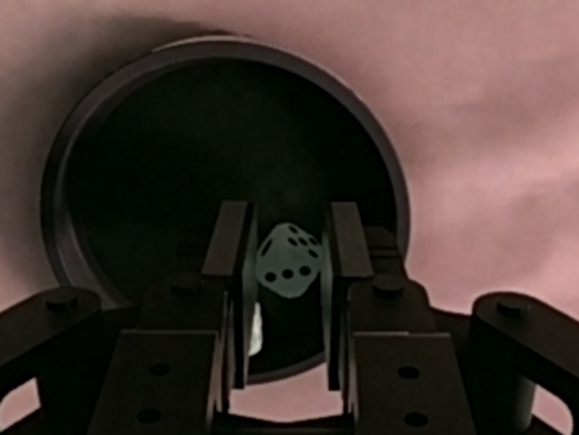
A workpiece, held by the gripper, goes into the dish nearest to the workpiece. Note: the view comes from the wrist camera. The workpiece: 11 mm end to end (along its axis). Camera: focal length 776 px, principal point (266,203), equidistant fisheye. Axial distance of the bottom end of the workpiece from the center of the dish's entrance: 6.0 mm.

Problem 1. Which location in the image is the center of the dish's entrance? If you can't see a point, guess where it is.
(221,230)
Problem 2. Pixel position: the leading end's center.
(289,247)
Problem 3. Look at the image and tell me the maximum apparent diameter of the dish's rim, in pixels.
343 px
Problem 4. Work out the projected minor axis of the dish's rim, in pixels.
314 px
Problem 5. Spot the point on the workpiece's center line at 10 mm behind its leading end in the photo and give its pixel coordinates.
(287,272)
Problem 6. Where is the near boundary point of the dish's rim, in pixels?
(243,58)
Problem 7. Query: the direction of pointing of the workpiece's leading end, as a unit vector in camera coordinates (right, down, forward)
[0.05, -0.44, 0.90]
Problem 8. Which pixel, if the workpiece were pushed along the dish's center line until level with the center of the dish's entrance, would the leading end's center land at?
(289,236)
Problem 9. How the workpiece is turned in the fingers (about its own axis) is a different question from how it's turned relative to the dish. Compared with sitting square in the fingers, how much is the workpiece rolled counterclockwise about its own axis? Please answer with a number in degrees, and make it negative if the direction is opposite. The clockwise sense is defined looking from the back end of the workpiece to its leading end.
-33
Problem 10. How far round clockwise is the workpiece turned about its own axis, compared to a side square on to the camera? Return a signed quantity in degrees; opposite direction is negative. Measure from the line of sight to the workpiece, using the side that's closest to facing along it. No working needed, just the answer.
31
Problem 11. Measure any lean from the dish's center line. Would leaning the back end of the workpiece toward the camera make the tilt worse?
No
